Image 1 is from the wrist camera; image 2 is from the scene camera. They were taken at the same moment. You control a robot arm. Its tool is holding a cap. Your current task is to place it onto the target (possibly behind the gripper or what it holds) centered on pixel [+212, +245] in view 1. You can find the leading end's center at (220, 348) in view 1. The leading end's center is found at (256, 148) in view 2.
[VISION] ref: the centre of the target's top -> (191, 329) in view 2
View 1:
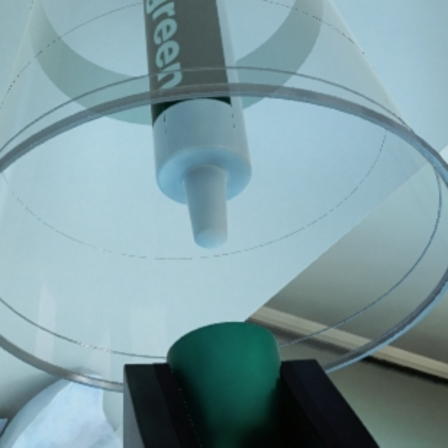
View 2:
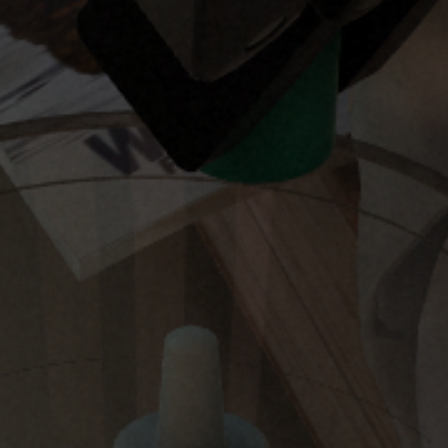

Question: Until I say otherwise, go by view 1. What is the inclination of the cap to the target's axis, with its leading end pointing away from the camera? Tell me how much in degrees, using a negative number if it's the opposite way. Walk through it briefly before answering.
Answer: If it were straight, the cap would be seen about 59° from end-on
It's seen about 61° from end-on
Its rear end leans 61 - 59 = 2° away from the camera, so its leading end points toward the camera
=> -2

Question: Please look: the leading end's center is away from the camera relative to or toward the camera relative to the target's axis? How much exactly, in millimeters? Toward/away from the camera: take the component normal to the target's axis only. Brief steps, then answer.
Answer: View 1: leading end at (220, 348), target at (212, 245)
View 2: leading end at (256, 148), target at (191, 329)
Let g be the gap along the axis, d the offset away from view 1's camera, and s the offset to the right in view 1
s ≈ -0.7 mm
In view 1 it looks 15.9 mm out along the axis: 0.81 g + 0.59 d = 15.9
In view 2 it looks 7.1 mm across the axis (right is positive): -0.84 d - 0.55 s = 7.1
Solving: g = 25.5 mm, d = -8.0 mm
=> 8.0 mm toward
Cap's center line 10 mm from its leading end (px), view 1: (227, 408)
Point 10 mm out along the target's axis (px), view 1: (218, 292)
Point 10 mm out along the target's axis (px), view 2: (191, 253)
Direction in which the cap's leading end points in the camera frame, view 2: [0.06, 0.88, 0.47]
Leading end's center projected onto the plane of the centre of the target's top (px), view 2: (254, 347)
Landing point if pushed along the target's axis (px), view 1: (204, 217)
